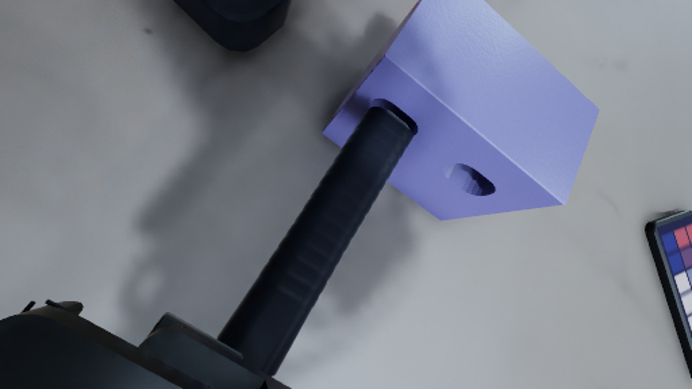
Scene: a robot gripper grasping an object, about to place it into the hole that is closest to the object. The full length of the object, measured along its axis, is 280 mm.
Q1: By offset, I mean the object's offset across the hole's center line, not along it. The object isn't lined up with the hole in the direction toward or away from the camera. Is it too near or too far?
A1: Too far
